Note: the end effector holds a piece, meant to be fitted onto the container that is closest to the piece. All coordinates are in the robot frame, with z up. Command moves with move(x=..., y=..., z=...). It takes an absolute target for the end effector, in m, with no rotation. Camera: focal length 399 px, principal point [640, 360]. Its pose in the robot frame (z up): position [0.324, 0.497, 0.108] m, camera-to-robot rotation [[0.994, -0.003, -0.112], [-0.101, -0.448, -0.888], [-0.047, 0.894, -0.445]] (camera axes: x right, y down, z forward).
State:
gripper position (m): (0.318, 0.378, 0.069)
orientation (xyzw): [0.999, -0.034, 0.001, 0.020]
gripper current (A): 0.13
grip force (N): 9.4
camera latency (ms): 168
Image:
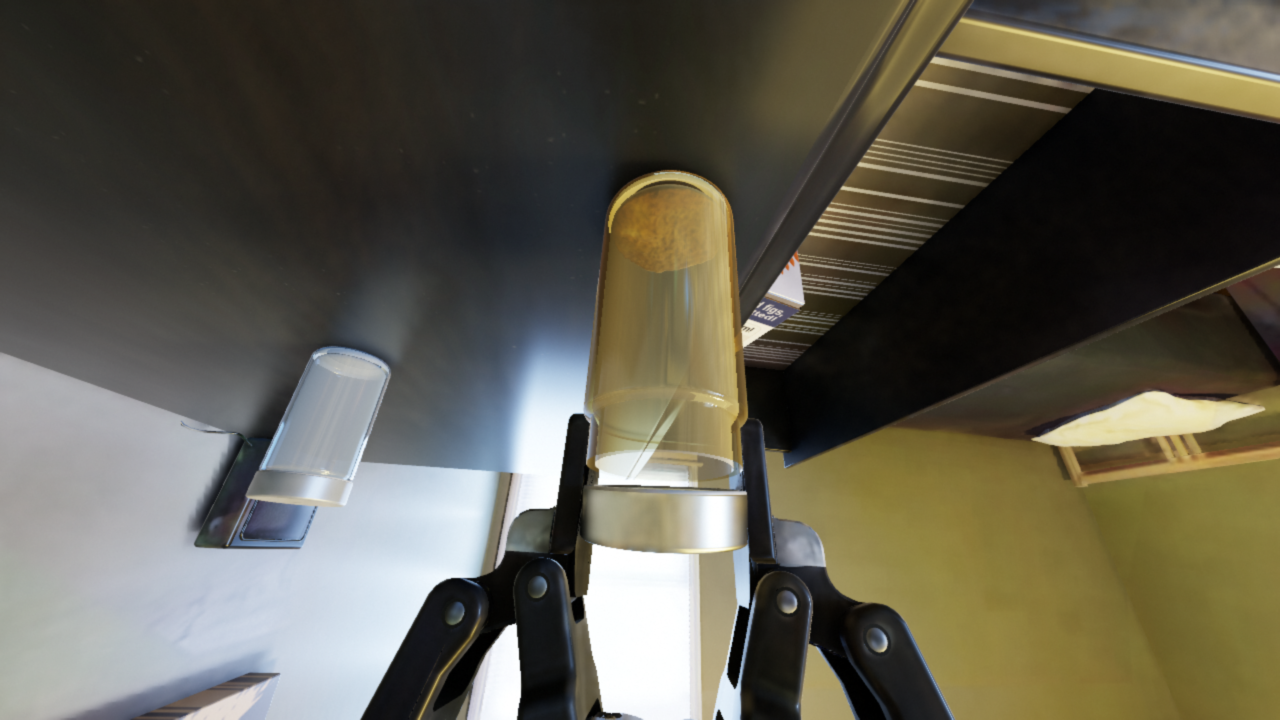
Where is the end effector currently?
(0.318, 0.378, 0.069)
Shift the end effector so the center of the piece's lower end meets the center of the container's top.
move(x=0.318, y=0.389, z=0.055)
